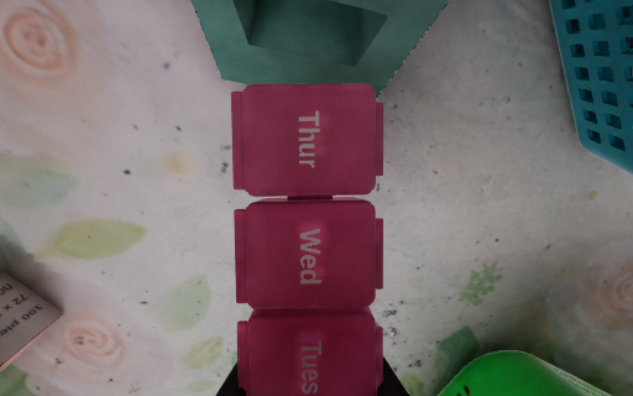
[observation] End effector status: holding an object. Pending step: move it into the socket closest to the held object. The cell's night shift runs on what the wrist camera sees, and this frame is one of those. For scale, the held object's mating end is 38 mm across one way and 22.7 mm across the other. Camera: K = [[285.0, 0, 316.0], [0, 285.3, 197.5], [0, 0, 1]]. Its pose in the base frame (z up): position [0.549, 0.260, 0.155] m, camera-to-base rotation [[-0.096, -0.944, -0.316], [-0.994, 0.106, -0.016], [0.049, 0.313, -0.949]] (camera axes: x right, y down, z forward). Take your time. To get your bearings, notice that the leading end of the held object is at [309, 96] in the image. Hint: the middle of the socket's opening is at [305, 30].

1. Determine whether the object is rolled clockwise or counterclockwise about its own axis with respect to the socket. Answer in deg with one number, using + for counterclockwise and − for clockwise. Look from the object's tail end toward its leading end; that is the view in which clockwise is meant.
5
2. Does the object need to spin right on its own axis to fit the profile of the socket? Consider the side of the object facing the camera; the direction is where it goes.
yes
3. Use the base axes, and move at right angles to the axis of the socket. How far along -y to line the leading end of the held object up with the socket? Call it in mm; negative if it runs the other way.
-3.2
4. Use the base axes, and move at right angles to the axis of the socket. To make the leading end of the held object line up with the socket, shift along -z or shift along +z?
+z
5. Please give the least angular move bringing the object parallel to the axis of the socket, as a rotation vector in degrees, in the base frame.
[-2, 9, -9]
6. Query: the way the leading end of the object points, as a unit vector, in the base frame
[0.96, -0.09, -0.27]
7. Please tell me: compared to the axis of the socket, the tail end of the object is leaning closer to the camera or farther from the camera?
farther
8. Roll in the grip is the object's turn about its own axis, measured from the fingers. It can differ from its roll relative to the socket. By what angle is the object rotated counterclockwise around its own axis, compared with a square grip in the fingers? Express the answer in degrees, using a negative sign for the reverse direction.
0
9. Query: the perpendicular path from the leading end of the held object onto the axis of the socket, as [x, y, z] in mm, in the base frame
[2.8, 3.2, 4.0]
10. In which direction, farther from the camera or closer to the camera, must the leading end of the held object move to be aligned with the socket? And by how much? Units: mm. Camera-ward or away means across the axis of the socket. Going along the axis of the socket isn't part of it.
closer, 4.4 mm
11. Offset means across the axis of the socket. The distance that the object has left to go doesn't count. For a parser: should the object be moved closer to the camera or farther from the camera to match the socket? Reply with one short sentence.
It should be moved closer to the camera.
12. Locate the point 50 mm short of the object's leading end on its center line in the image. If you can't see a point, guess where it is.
[311, 271]
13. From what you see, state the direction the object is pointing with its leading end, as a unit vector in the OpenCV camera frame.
[-0.01, -1.00, -0.05]
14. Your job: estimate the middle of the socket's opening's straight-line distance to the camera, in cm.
9.0 cm
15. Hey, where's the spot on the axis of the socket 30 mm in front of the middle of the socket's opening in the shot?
[288, 135]
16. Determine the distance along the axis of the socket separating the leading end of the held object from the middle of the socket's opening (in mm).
16.4 mm
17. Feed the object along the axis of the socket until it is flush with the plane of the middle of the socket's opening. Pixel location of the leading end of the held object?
[317, 43]
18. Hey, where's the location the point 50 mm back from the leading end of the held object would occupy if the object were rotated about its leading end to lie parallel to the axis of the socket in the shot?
[282, 276]
